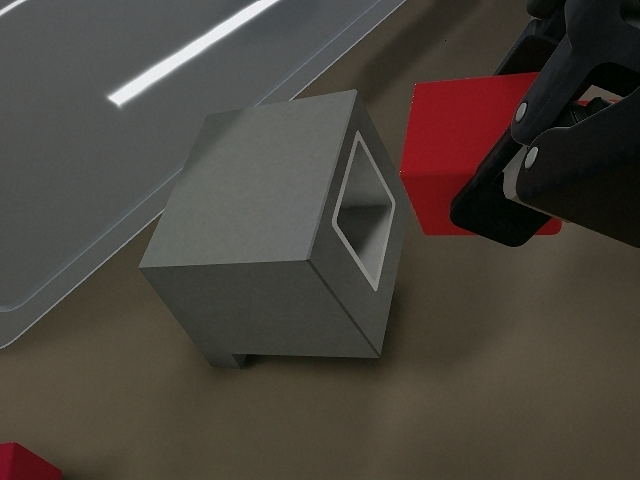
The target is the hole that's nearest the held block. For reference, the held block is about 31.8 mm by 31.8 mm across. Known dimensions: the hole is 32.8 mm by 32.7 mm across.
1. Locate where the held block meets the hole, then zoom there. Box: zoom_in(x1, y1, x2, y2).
zoom_in(200, 0, 570, 370)
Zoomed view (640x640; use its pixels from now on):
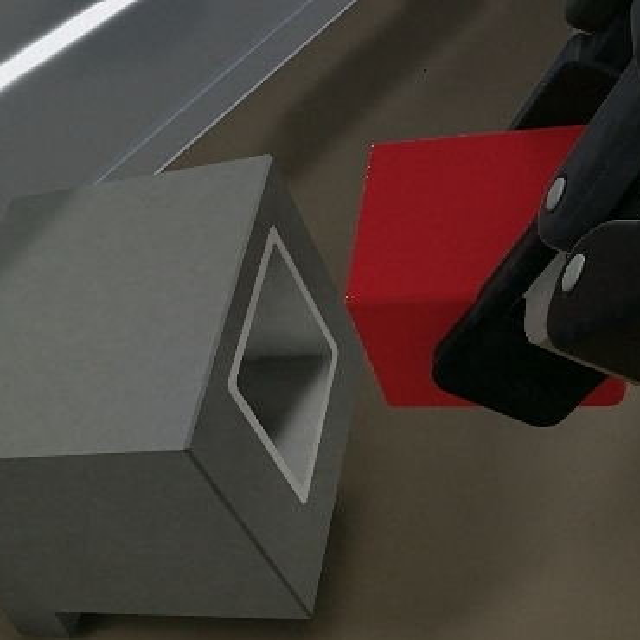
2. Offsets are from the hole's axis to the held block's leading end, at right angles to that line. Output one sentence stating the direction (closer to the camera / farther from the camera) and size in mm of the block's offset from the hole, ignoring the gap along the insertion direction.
The block is 9.5 mm closer to the camera.
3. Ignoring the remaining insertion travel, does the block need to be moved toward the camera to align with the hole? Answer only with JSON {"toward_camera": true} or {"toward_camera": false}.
{"toward_camera": false}
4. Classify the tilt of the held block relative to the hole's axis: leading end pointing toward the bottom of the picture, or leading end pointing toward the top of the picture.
up
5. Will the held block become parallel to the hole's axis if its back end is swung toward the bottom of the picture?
no
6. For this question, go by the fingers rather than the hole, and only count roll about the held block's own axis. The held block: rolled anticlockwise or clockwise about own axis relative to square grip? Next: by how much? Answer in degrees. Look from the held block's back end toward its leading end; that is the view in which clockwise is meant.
7 degrees anticlockwise
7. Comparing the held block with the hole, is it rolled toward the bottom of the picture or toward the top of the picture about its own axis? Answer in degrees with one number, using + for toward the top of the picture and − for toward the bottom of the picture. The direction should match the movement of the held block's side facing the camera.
-6
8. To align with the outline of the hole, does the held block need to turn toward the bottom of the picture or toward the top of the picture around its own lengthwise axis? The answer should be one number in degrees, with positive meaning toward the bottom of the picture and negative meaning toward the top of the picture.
-6
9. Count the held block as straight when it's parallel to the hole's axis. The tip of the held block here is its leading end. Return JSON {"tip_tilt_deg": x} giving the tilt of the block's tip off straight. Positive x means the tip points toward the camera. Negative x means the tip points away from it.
{"tip_tilt_deg": 4}
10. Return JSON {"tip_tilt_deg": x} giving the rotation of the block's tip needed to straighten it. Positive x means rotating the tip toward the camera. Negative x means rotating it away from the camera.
{"tip_tilt_deg": -4}
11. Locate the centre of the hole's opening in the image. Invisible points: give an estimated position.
(288, 366)
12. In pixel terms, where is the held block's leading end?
(380, 279)
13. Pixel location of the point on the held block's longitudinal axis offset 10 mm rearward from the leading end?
(440, 276)
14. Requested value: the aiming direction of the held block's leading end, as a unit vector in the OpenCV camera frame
[-0.92, 0.00, 0.39]
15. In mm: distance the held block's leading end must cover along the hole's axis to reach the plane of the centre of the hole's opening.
21.9 mm
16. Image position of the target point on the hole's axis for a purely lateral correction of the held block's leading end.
(404, 357)
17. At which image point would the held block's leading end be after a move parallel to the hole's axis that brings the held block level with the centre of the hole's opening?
(260, 292)
